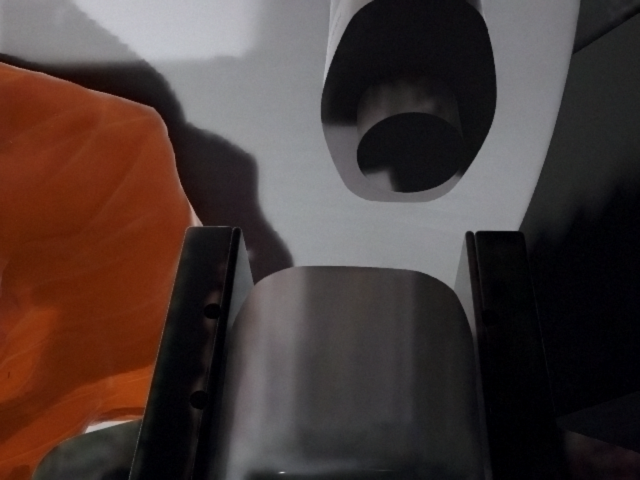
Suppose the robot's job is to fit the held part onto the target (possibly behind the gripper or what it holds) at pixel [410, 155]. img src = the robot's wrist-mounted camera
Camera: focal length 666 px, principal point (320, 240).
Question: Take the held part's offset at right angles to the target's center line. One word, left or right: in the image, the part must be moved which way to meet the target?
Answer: right
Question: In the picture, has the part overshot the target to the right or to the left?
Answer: It has overshot to the left.
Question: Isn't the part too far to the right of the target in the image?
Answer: No
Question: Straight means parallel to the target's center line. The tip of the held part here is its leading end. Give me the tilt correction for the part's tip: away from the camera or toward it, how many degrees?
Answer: Away from the camera, 4°
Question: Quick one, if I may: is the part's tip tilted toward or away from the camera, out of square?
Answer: Toward
